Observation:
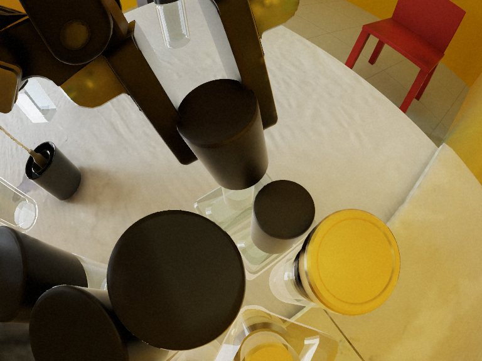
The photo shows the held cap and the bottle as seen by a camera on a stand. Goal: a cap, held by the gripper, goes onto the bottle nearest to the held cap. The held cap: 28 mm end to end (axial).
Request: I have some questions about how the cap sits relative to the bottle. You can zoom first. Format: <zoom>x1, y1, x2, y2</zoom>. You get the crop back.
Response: <zoom>140, 70, 320, 250</zoom>
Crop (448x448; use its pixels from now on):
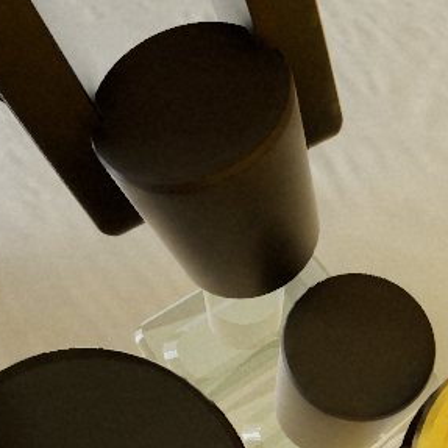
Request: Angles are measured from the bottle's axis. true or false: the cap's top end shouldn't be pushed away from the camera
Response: false
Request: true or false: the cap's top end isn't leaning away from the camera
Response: true
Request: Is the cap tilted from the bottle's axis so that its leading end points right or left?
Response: Right
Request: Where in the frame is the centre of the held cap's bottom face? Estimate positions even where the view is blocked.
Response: (244,228)
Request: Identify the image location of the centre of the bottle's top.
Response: (243,286)
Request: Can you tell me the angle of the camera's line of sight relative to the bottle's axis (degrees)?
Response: 26 degrees
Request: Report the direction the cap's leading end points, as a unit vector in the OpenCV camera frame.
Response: [0.18, 0.37, 0.91]
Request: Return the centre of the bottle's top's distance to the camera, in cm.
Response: 9.1 cm
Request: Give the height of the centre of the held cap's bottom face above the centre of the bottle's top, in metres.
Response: 0.017 m
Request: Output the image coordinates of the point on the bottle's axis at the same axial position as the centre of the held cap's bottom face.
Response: (241,228)
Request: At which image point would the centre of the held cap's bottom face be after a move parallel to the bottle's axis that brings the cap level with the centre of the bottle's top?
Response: (246,286)
